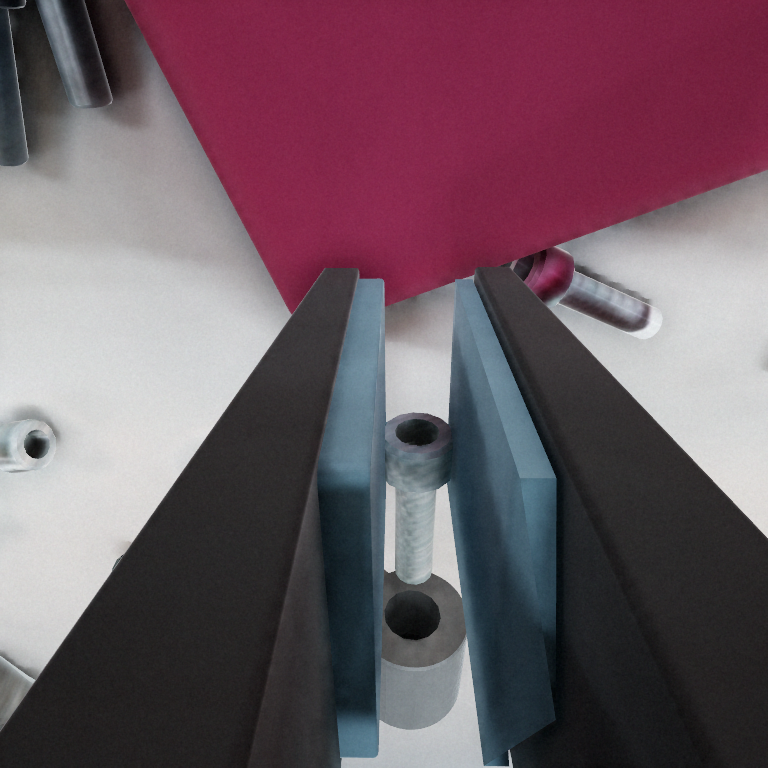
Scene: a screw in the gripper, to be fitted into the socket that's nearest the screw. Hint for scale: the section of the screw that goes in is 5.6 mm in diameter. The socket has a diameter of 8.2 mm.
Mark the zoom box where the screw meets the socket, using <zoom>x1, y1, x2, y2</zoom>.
<zoom>270, 410, 560, 700</zoom>
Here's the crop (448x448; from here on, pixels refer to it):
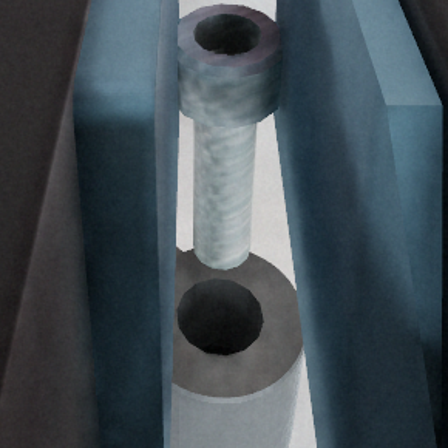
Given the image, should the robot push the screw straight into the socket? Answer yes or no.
No. Shift the screw 5 mm to the near side. Then slide it straight in.
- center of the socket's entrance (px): (219,315)
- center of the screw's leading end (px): (221,249)
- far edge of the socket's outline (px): (222,278)
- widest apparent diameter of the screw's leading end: 57 px
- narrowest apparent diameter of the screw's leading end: 46 px
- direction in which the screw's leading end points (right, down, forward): [0.01, 0.85, 0.53]
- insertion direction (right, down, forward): [-0.01, 0.85, 0.53]
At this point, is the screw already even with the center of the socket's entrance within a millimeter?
no
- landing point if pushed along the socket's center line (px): (220,271)
